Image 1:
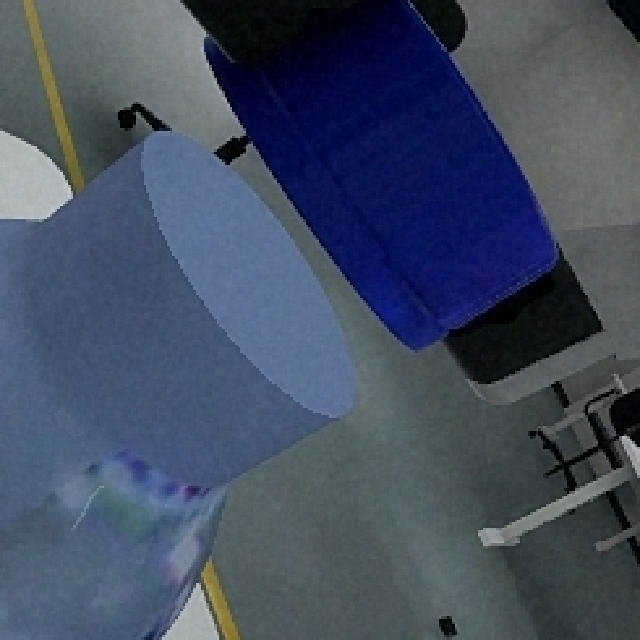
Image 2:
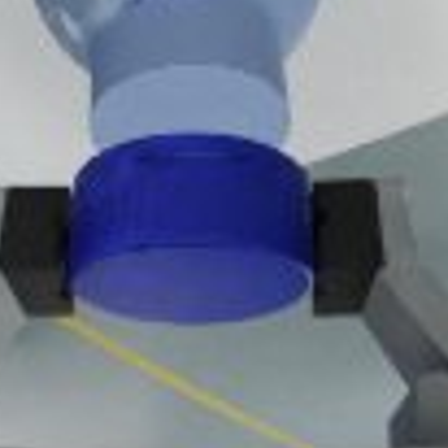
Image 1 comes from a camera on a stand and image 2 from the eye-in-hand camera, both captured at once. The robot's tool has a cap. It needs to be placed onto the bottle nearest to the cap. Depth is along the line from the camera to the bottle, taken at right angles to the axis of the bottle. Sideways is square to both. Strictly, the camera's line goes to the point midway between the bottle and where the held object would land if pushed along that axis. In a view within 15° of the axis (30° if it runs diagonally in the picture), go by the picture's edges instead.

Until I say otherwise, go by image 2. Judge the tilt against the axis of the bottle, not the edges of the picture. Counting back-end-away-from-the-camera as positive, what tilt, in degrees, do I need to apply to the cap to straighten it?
-4.9 degrees

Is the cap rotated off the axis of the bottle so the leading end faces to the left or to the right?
right

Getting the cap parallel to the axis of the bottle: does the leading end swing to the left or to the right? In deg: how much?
left, 3.6 degrees

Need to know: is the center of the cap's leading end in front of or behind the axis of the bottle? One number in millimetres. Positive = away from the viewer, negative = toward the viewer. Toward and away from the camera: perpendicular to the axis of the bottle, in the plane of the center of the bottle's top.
6.7
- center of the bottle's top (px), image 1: (258, 266)
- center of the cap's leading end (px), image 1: (316, 191)
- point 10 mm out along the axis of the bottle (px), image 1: (337, 213)
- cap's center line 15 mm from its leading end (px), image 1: (435, 114)
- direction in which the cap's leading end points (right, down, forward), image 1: [-0.82, 0.50, 0.28]
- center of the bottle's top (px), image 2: (190, 131)
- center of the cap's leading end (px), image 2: (192, 192)
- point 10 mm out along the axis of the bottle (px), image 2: (194, 180)
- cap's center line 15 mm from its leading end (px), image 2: (191, 275)
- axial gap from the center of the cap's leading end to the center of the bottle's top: 8.1 mm
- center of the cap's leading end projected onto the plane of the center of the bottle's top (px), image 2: (189, 153)
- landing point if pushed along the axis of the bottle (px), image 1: (256, 233)
